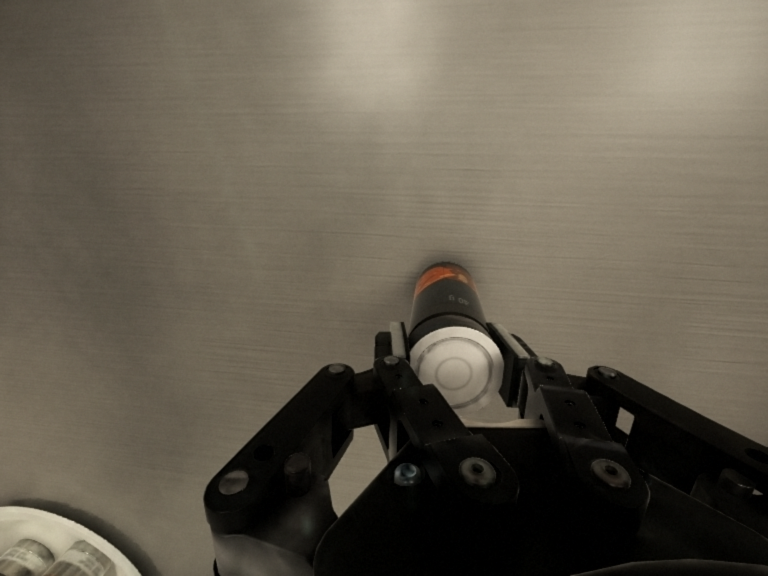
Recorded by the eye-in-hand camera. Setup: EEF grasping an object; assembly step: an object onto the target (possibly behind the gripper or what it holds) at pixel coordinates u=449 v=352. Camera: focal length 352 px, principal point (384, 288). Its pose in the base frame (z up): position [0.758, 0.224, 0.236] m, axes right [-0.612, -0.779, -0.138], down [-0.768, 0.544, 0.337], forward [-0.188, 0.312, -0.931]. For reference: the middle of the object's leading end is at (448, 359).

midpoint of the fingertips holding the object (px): (441, 338)
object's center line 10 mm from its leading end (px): (452, 370)
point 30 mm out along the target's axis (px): (452, 391)
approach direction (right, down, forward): [0.14, -0.34, 0.93]
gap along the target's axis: 10 mm
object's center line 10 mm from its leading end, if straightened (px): (448, 371)
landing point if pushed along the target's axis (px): (447, 347)
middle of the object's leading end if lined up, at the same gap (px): (450, 363)
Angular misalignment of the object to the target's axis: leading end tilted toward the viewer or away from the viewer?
away
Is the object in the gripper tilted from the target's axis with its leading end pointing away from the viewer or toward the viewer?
away
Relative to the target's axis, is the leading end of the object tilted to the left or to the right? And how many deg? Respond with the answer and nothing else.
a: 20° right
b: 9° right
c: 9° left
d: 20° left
c
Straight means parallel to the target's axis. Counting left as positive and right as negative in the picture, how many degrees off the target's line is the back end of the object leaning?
-9°
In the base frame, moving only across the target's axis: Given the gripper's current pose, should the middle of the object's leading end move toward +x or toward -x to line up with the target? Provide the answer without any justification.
-x
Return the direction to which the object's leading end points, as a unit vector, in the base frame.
[0.04, 0.15, -0.99]
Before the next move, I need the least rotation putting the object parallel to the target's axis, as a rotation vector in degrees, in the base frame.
[-9, 2, 0]
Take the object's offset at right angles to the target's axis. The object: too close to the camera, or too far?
Too close
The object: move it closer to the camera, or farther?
Farther
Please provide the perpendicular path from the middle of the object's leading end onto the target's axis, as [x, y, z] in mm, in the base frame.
[-2.3, 0.5, 0.0]
